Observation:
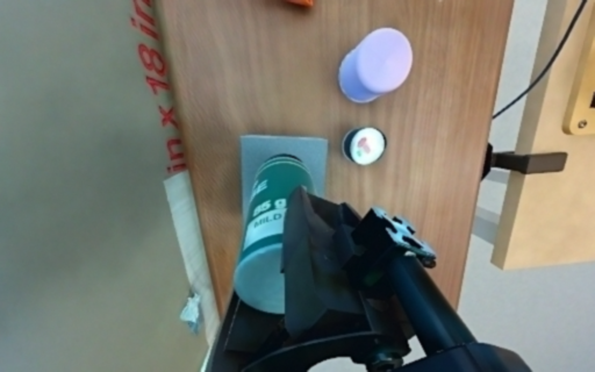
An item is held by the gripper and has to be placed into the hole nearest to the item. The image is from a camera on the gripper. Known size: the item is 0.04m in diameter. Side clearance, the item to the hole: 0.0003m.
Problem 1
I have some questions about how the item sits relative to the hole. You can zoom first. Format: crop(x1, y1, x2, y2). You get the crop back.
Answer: crop(220, 120, 340, 240)
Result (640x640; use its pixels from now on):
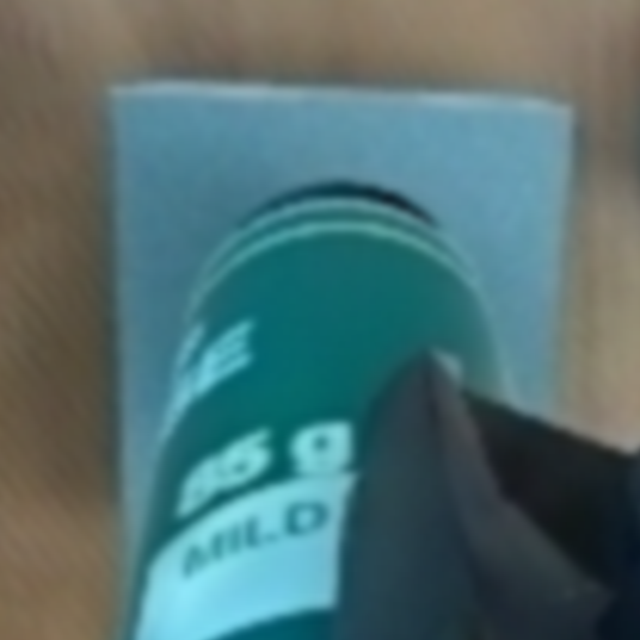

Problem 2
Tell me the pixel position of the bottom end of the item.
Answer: [340, 340]

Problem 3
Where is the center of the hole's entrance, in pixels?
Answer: [340, 317]

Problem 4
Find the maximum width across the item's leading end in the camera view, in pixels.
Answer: 304 px

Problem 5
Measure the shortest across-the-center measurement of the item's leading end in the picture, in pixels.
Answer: 266 px

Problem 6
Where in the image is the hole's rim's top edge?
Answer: [338, 182]

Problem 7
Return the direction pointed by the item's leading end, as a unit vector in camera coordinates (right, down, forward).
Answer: [-0.08, -0.50, 0.86]

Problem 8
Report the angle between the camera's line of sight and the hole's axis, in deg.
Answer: 13.2°

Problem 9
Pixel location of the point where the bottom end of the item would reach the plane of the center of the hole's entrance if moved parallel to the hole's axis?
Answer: [338, 303]

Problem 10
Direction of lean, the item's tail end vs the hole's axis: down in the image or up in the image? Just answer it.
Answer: down

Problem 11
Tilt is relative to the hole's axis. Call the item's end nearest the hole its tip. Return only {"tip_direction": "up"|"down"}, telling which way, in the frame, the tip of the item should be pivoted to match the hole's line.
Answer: {"tip_direction": "down"}

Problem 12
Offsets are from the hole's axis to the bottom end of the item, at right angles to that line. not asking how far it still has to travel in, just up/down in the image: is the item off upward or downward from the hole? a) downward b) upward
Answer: b

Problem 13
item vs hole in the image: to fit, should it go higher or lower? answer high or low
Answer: low
